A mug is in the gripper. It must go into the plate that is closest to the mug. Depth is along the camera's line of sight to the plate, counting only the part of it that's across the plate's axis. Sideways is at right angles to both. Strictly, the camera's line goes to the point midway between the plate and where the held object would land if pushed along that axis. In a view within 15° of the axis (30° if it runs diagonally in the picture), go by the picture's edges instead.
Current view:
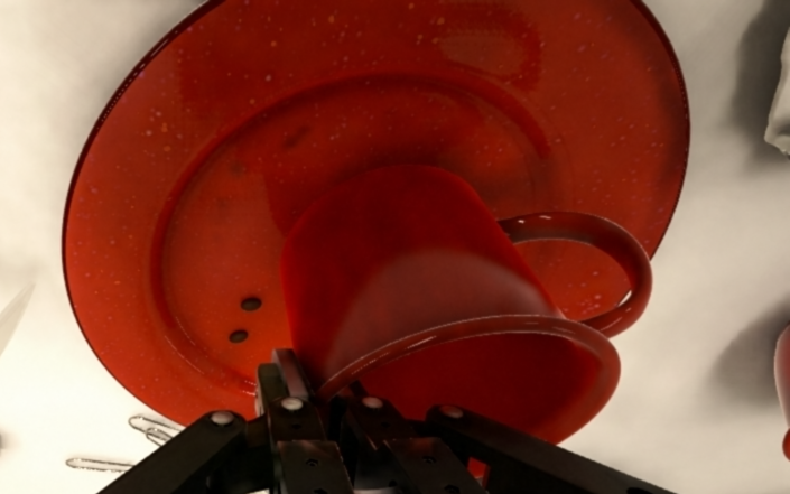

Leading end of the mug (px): (377, 253)
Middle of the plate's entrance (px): (355, 279)
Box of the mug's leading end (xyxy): [280, 162, 480, 321]
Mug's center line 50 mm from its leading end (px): (415, 347)
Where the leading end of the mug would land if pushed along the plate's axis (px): (371, 238)
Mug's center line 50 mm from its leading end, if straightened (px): (412, 342)
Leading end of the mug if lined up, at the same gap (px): (360, 294)

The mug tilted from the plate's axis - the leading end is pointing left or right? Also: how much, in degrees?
0°

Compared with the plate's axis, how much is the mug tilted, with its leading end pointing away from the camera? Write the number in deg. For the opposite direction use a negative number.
-4

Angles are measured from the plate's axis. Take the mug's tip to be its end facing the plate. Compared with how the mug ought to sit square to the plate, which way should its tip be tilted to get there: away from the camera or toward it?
Away from the camera

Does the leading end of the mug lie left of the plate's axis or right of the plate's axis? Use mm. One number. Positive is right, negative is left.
11.7

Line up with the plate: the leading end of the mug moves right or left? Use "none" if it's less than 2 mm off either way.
Left

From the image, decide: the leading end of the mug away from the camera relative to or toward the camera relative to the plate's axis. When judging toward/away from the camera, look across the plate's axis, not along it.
Toward

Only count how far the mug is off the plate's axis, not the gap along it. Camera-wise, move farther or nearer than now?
Farther

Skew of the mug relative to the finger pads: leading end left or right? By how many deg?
Left, 1°
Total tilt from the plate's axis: 4°
